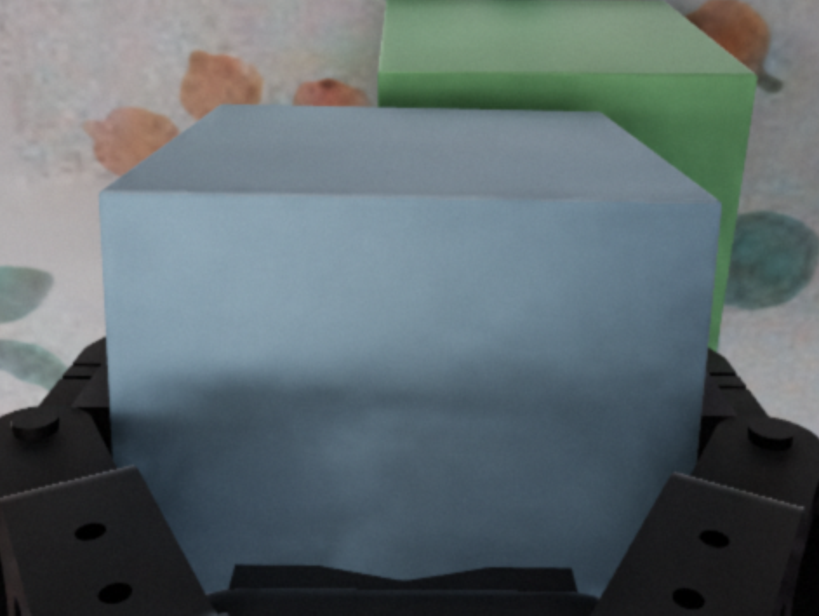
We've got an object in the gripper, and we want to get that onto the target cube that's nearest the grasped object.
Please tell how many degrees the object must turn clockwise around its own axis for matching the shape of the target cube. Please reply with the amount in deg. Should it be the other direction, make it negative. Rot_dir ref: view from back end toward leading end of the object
-1

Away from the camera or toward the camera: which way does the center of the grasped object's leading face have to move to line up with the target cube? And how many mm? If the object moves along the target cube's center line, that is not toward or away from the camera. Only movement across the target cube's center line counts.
toward, 0.2 mm

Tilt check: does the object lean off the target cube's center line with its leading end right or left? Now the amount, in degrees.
left, 1 degree

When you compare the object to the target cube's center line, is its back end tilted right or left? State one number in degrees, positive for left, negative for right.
-1

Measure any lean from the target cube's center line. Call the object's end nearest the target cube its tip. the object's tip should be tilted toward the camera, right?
yes

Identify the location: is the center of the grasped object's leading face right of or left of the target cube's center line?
left

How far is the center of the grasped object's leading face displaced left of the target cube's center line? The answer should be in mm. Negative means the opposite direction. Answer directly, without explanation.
29.5

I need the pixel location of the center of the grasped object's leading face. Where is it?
[407, 290]

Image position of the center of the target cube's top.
[556, 247]

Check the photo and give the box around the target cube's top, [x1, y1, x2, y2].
[374, 68, 761, 402]

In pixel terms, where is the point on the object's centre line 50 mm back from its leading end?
[406, 409]

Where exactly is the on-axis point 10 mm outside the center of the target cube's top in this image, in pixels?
[563, 270]

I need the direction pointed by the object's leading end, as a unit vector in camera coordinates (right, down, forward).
[-0.02, -0.24, 0.97]

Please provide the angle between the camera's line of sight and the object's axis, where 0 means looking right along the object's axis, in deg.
19 degrees

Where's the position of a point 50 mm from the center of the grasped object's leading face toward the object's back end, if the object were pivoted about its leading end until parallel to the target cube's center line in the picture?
[407, 453]

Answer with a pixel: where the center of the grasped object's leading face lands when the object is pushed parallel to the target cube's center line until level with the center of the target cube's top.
[407, 272]

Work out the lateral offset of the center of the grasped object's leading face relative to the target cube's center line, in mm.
29.5 mm
